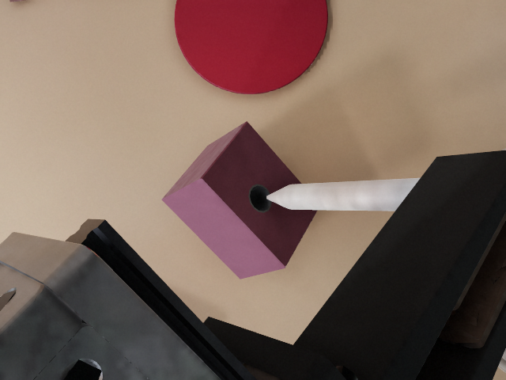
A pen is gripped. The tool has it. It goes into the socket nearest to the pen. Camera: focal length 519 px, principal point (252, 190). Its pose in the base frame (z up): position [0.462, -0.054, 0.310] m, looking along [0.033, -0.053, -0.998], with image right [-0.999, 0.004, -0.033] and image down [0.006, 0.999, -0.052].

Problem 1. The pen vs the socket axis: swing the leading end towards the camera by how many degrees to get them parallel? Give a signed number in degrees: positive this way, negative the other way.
9
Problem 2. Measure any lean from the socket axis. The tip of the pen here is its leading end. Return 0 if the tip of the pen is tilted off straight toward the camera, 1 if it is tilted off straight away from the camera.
1
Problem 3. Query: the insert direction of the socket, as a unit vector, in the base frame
[0.63, 0.23, -0.74]
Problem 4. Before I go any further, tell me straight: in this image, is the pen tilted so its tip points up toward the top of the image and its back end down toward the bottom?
Yes
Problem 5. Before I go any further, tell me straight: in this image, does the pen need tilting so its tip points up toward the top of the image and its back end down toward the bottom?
No
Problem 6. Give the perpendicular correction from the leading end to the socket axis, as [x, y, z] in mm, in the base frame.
[2.3, 0.2, 2.1]
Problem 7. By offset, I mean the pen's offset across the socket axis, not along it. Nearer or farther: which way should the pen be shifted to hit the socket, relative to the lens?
Nearer
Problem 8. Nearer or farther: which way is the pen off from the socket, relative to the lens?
Farther
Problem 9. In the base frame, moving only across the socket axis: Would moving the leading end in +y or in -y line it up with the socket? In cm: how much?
+y, 0.02 cm
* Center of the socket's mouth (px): (260, 198)
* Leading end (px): (267, 197)
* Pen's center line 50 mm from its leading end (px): (349, 196)
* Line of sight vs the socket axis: 42°
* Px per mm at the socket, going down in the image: 2.3
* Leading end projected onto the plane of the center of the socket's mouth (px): (265, 197)
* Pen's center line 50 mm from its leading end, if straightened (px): (353, 161)
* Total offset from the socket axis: 0.31 cm
